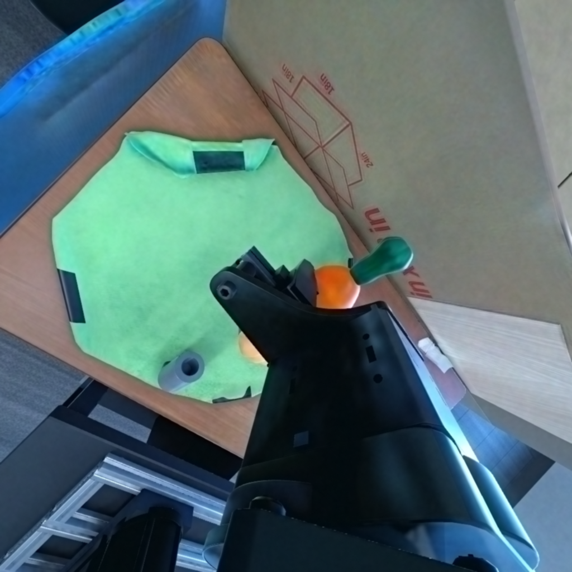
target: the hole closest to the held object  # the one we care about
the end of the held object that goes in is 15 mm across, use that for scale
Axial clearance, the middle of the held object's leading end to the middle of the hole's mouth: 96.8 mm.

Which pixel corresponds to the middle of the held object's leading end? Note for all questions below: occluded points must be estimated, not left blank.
[247, 336]

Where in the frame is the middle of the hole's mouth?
[190, 366]

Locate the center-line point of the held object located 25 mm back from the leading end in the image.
[268, 323]

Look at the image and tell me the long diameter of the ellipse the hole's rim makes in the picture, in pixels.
18

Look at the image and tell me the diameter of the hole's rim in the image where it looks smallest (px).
17

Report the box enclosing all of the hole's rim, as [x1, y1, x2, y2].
[181, 357, 198, 375]

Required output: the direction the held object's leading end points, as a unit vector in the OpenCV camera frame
[-0.71, 0.49, 0.51]

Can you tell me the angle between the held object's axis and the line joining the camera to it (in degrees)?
43.5

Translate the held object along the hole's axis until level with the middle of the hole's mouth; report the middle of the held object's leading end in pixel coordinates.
[189, 370]

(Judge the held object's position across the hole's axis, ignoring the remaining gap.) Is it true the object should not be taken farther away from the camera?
No

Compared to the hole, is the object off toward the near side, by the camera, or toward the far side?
Toward the near side, 2.8 mm.

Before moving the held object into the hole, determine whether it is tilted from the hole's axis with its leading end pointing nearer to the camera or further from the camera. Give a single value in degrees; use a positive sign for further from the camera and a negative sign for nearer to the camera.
-0.8
